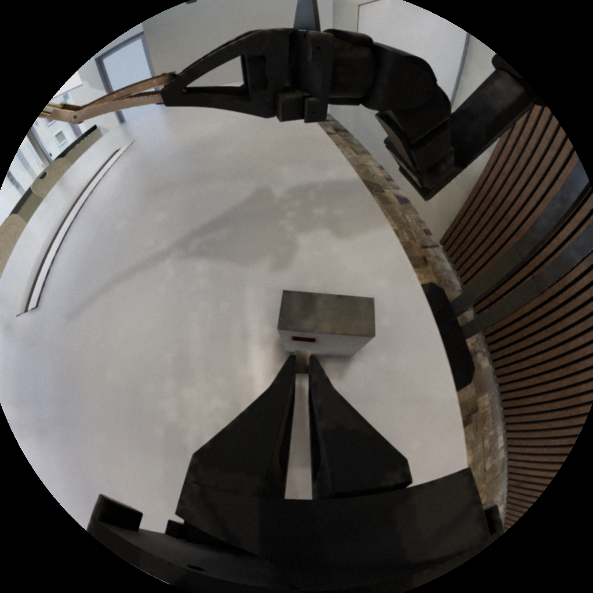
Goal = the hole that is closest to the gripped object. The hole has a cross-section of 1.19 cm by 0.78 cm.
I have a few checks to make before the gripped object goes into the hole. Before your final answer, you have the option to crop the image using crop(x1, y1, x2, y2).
crop(240, 290, 340, 390)
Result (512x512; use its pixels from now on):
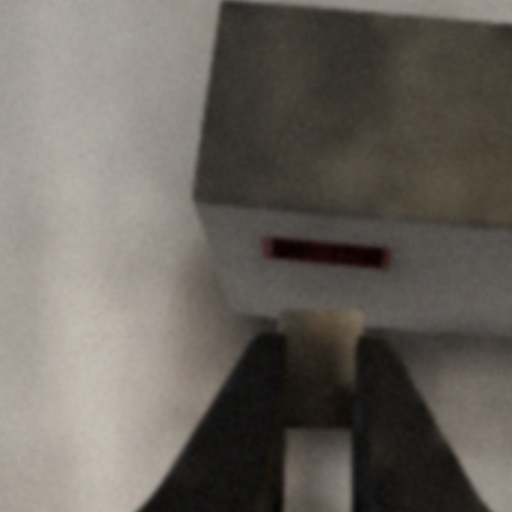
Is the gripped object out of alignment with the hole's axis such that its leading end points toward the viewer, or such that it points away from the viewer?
Toward
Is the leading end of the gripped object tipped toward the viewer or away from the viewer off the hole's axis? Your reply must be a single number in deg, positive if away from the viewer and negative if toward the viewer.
-15.8
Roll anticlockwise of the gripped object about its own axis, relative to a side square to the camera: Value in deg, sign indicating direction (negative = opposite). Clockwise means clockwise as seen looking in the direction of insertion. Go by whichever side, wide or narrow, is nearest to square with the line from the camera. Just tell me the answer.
+0.3
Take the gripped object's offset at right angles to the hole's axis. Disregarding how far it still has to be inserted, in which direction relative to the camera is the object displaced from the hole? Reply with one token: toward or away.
away
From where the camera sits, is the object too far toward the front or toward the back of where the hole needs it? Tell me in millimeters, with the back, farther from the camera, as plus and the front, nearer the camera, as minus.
+2.6 mm
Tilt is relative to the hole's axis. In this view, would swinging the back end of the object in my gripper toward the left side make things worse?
No
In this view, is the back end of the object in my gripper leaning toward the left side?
No
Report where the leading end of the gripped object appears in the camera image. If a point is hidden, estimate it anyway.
(322, 308)
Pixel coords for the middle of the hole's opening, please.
(326, 253)
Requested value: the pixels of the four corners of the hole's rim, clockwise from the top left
(268, 237), (385, 248), (381, 268), (271, 257)
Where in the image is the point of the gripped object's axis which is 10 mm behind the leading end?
(320, 402)
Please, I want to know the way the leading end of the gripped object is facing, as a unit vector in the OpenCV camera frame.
[0.02, -0.98, 0.18]
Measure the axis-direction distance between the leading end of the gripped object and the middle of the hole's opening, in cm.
0.53
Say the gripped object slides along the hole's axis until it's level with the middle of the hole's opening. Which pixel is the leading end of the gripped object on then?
(326, 260)
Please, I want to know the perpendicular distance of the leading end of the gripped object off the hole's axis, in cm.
0.26
